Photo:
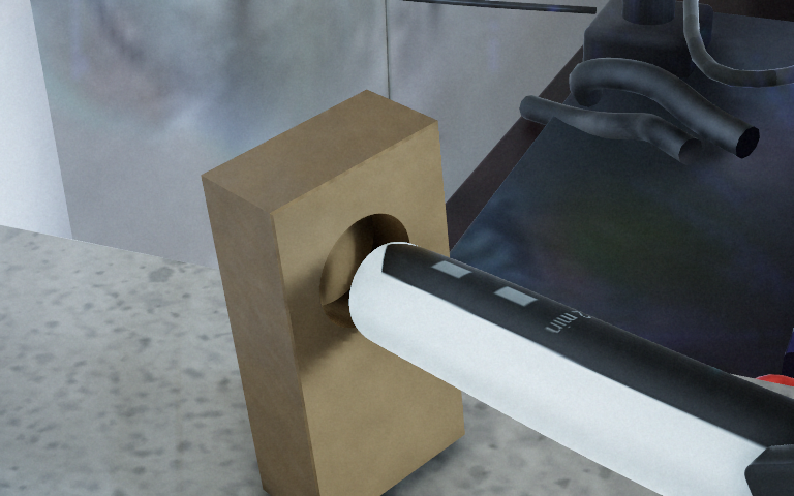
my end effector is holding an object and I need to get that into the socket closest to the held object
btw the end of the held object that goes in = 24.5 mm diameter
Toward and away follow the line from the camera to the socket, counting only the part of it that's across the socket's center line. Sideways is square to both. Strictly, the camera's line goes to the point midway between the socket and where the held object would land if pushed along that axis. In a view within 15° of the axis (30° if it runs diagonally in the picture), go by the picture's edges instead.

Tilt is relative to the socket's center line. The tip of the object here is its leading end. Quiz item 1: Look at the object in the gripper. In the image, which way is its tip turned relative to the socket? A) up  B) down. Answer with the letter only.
B
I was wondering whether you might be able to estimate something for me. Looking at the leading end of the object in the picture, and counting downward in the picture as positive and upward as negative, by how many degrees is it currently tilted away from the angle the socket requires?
+4.5°
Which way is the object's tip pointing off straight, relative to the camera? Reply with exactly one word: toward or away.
away
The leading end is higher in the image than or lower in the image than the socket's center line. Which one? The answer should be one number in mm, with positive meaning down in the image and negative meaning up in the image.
1.5
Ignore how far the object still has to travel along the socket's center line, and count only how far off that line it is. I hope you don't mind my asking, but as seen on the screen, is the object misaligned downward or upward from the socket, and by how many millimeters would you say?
Downward, 1.5 mm
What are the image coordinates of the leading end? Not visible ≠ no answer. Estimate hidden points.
x=384, y=289
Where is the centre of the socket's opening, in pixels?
x=366, y=271
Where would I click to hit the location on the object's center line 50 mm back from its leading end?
x=552, y=361
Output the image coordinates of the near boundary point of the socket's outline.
x=330, y=250
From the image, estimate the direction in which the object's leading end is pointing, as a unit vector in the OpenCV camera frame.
[-0.69, -0.28, 0.67]
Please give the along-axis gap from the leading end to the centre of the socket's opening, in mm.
6.9 mm
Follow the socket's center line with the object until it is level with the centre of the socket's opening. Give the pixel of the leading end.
x=363, y=277
